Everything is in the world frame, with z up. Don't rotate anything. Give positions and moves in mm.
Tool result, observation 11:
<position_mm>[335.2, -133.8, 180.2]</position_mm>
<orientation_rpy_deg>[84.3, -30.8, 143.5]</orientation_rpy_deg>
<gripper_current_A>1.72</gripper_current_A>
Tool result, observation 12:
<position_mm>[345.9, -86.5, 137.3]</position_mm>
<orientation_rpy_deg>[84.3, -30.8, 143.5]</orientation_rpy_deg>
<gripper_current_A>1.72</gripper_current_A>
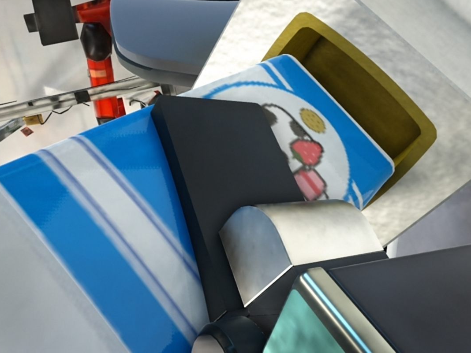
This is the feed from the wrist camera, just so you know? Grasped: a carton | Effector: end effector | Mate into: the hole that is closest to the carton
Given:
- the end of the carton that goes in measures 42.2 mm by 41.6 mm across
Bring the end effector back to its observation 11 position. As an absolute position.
[335.2, -133.8, 180.2]
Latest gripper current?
1.72 A
